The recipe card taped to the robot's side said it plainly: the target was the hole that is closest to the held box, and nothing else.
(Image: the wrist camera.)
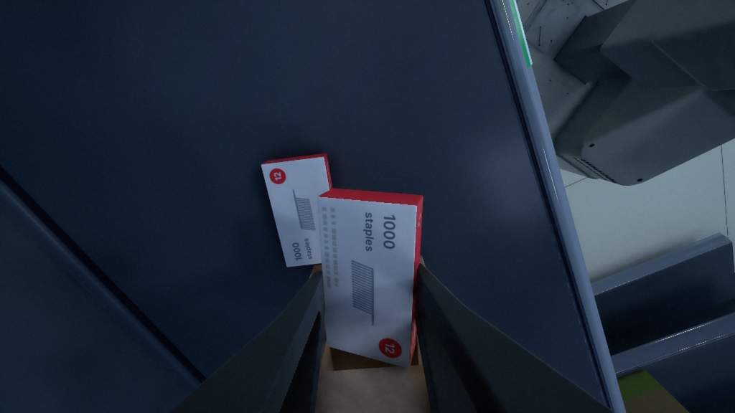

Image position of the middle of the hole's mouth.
(371, 349)

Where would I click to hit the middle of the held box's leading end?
(371, 346)

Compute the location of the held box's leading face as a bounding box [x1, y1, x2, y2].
[326, 326, 415, 369]

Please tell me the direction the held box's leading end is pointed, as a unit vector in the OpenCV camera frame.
[0.01, 0.95, 0.30]

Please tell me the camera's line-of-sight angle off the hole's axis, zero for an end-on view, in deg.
44

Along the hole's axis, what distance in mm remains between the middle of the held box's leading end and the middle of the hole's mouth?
2 mm

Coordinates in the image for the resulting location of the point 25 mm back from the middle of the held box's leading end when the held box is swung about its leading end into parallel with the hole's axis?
(364, 298)

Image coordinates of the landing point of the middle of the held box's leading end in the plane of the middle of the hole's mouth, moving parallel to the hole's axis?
(371, 349)

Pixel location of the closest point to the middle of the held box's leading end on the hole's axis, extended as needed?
(370, 345)

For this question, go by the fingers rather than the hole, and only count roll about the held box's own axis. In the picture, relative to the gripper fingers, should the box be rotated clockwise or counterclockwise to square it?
It should be rotated counterclockwise.

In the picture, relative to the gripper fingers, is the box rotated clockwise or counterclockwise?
It's rotated clockwise.

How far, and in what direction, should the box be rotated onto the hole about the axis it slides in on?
18 degrees counterclockwise

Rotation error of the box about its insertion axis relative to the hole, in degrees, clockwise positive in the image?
+18

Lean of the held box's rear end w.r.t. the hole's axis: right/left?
right

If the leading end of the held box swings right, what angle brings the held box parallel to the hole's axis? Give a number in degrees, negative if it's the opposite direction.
6

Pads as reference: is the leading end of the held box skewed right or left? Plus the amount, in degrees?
1° left

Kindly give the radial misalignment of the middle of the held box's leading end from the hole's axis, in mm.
0
